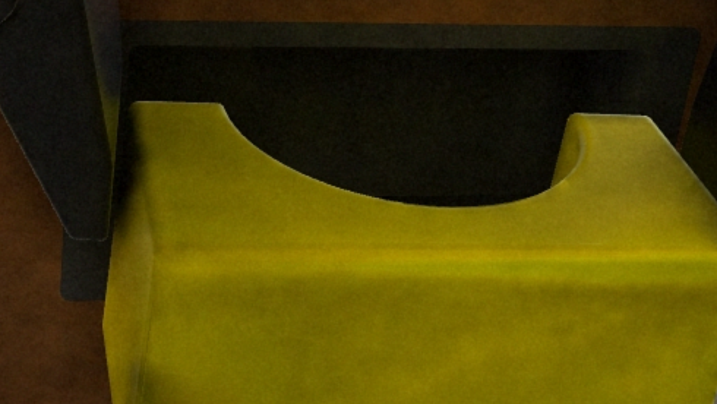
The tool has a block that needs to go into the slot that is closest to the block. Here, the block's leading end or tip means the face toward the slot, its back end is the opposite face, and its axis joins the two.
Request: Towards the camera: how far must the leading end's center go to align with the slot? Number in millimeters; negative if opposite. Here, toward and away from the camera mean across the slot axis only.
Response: 0
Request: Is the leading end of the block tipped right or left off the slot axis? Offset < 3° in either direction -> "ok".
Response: ok
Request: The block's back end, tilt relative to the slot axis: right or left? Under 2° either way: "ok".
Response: ok
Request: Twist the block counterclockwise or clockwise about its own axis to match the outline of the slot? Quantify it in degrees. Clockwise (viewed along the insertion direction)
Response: 3° counterclockwise
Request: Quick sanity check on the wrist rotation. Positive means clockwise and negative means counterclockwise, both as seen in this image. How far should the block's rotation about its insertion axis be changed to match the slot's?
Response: -3°
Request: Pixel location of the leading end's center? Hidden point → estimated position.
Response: (379, 217)
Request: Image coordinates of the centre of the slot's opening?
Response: (382, 163)
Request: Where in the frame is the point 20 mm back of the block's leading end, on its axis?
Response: (423, 319)
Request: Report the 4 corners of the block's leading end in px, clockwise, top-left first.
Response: (125, 93), (649, 111), (596, 322), (101, 325)
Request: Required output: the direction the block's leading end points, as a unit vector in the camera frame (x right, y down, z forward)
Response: [-0.23, -0.43, 0.88]
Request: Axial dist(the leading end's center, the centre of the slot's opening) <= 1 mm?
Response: no
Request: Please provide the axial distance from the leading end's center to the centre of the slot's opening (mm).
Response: 10
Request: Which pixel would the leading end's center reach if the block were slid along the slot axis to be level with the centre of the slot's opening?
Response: (361, 172)
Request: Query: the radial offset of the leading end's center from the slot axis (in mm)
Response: 3
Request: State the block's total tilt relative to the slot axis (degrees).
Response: 1
